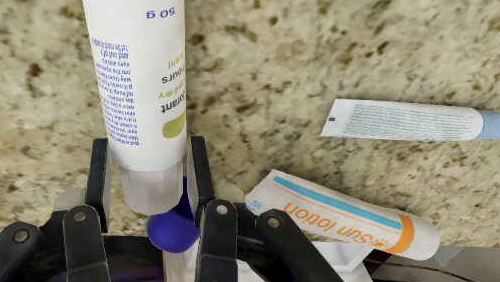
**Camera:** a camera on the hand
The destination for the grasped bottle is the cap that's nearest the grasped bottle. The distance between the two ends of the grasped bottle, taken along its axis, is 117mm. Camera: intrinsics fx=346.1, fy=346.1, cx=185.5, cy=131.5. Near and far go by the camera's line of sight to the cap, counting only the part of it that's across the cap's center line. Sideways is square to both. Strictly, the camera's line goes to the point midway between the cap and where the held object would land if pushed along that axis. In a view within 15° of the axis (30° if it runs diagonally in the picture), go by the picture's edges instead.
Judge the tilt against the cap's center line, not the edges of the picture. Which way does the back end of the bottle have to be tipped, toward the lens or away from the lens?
Away from the lens
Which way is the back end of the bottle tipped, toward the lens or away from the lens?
Toward the lens
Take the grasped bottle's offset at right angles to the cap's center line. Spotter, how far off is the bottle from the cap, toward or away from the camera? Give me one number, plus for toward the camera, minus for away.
+24 mm
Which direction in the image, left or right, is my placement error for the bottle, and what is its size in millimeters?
Left, 21 mm
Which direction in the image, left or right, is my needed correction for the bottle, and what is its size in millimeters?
Right, 21 mm
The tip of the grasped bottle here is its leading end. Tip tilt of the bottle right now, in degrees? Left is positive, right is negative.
-21°
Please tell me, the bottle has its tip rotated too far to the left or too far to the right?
Too far to the right.
